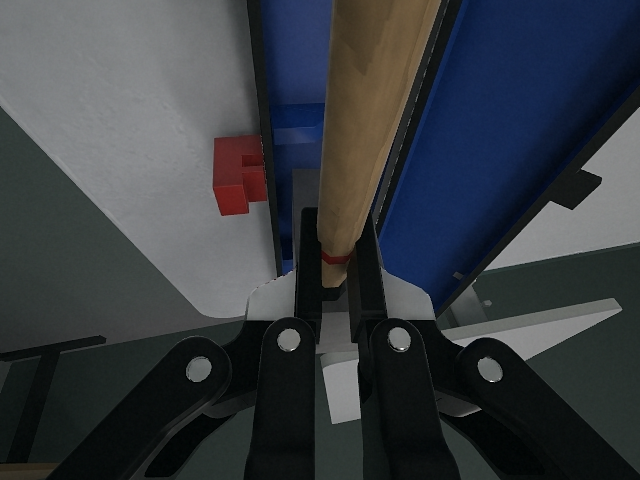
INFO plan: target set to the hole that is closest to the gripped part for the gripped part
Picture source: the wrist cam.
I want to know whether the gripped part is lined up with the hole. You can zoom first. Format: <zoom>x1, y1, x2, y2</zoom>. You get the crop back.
<zoom>230, 180, 390, 340</zoom>
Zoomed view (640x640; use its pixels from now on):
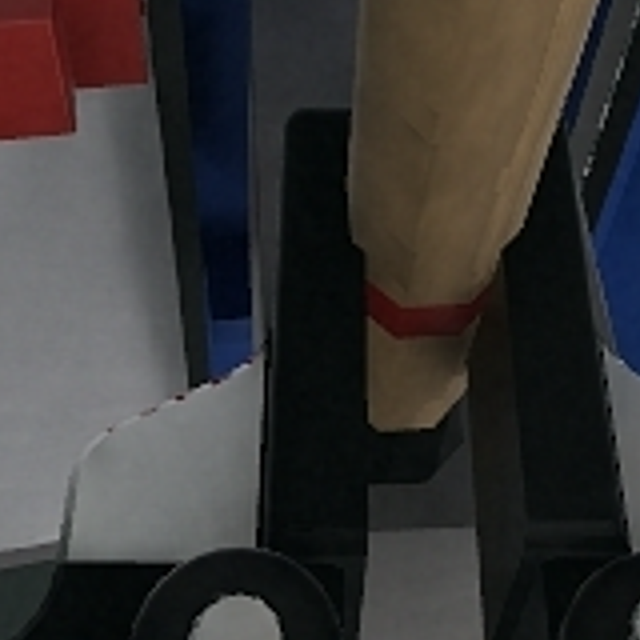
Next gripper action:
Swing the gripped part's rear end 9° to the far side, pivoting on its leading end. Then push it straight in.
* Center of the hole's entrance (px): [389, 418]
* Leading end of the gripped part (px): [399, 371]
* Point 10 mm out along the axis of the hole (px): [398, 368]
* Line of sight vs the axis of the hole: 28°
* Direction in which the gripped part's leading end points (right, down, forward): [-0.04, 0.46, 0.89]
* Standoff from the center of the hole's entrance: 10 mm
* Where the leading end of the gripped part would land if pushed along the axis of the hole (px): [390, 419]
